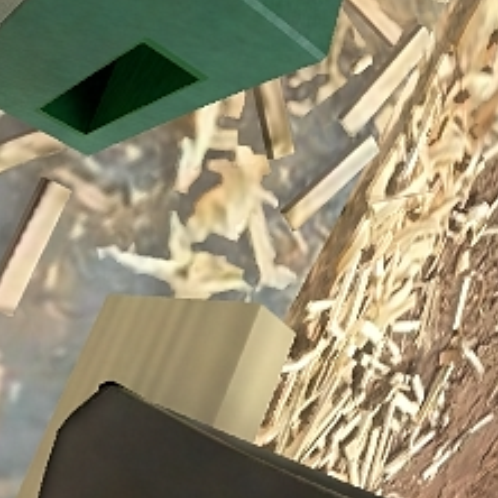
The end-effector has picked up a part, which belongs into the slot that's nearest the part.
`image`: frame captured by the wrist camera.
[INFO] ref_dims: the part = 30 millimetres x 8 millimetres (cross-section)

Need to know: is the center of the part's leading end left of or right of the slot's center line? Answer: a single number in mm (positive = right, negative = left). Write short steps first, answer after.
Leading end at [193, 311], slot at [109, 95]
Gap along the axis ≈ 23.5 mm
Pushed straight in, it lands at [242, 159]
Its miss has a component of 146.6 px right
Scale that way ≈ 7.2 px/mm
Offset = 146.6 / 7.2 = 20.4 mm
Answer: 20.4
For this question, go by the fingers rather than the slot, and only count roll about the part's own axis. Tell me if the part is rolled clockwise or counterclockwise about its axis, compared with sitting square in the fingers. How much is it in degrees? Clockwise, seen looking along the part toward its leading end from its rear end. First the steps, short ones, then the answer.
Across its leading end, its midline runs from [174, 296] to [212, 324]
Square in the fingers, that would run from [172, 296] to [214, 324]
So it's rolled about 7° clockwise
Answer: clockwise, 7 degrees
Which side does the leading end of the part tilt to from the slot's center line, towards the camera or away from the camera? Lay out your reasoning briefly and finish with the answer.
Leading end at [193, 311]
10 mm back along its center line: [164, 378]
If it were straight, that would be at [171, 381]
The difference has a component of 0.8 px towards the camera
At about 1.18 px/mm, that's 0.8 / 1.18 = 0.7 mm
Its rear end leans asin(0.7 / 10) = 4° that way, so its leading end points away from the camera
Answer: away
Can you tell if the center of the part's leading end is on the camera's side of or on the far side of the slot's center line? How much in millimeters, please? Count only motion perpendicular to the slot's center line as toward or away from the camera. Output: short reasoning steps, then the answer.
Leading end at [193, 311], slot at [109, 95]
Gap along the axis ≈ 23.5 mm
Pushed straight in, it lands at [242, 159]
Its miss has a component of 16.3 px away from the camera
Scale that way ≈ 3.17 px/mm
Offset = 16.3 / 3.17 = 5.1 mm
Answer: far side, 5.1 mm
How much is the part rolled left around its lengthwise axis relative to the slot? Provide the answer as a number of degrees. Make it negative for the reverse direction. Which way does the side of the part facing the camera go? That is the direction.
-8
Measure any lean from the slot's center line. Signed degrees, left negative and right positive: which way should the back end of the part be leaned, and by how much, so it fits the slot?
+6°
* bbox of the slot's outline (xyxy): [38, 41, 200, 135]
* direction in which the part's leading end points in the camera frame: [0.39, -0.89, 0.24]
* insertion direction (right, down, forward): [0.31, -0.94, 0.17]
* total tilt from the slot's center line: 7 degrees
